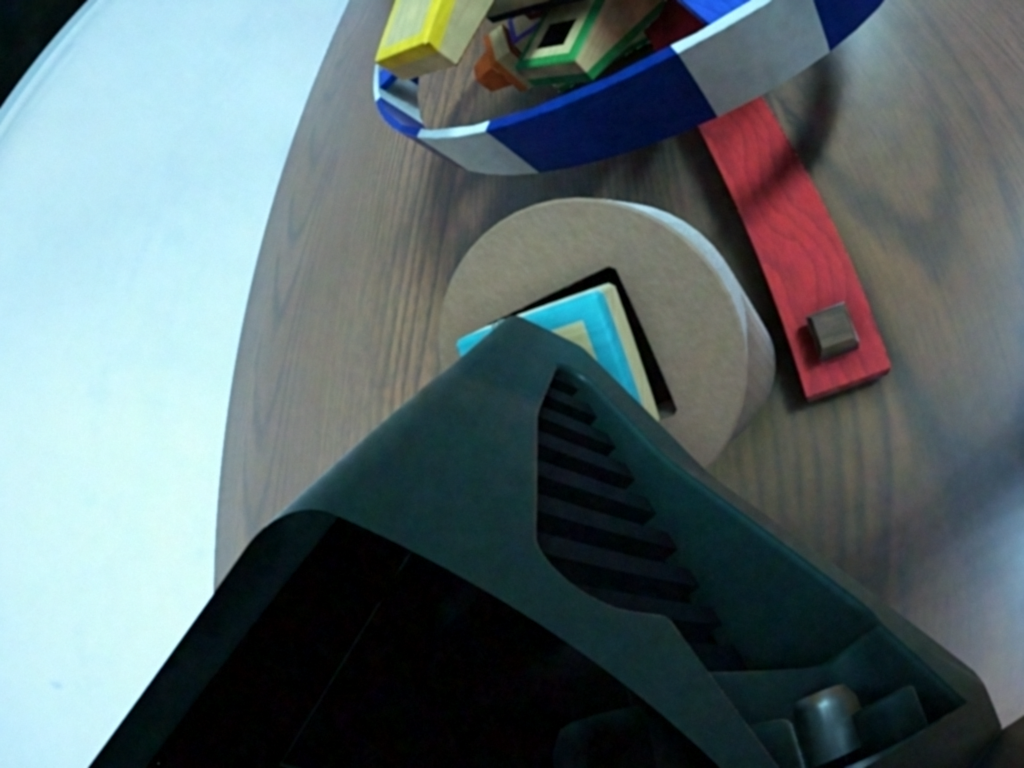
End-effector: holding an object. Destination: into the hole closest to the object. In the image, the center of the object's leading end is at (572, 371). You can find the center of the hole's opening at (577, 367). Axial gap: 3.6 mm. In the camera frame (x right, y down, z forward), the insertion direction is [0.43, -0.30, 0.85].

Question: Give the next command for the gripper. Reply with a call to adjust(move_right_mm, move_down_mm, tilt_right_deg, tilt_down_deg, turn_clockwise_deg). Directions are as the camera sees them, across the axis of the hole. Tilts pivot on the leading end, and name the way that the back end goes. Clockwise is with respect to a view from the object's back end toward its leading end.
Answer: adjust(0.1, 0.1, -2, 0, -5)
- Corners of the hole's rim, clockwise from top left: (483, 326), (613, 263), (679, 413), (545, 456)
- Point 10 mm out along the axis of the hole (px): (562, 381)
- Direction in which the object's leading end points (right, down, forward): [0.40, -0.31, 0.86]
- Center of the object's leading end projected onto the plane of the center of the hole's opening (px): (577, 367)
